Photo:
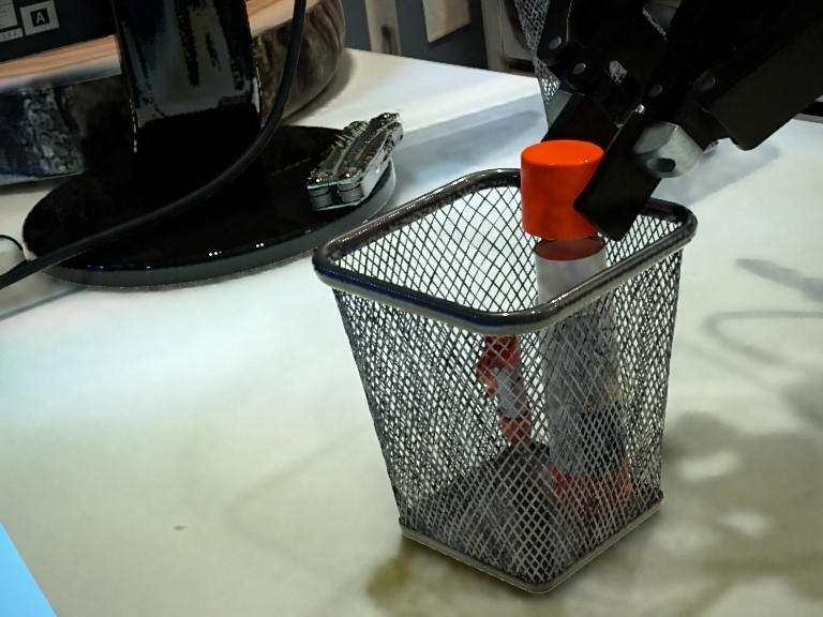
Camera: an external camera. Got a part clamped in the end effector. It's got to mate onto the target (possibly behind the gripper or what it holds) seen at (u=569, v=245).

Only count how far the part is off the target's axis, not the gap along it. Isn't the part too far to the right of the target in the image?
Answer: No
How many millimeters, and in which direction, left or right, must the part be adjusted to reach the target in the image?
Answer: 1.4 mm, right
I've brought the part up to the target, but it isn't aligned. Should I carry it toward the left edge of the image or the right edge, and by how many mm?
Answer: The right edge, 1.4 mm
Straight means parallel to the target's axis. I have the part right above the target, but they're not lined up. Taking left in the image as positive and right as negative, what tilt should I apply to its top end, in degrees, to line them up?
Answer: 4°
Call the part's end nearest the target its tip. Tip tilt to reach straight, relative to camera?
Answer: 2° away from the camera.
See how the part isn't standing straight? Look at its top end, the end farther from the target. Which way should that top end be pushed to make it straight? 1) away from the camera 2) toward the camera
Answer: 2
